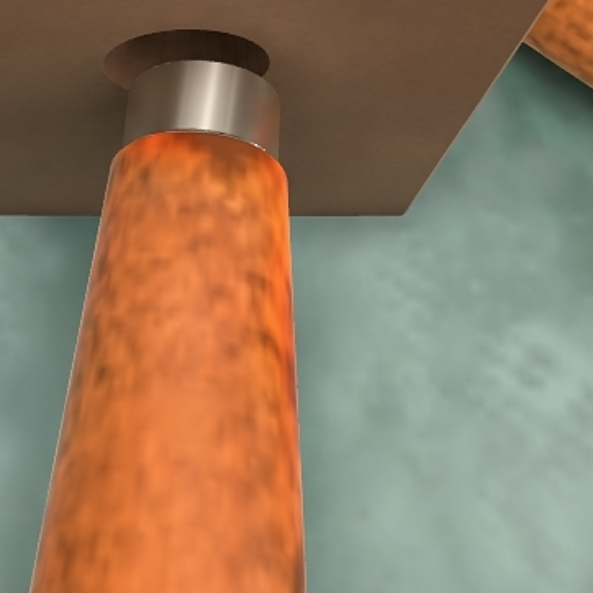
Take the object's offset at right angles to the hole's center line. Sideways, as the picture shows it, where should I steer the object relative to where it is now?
Further left
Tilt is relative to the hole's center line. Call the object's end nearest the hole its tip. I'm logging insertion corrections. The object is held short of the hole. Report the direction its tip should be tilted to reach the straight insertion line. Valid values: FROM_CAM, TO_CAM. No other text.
TO_CAM
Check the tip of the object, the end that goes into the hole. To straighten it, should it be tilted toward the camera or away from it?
Toward the camera
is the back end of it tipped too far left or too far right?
left
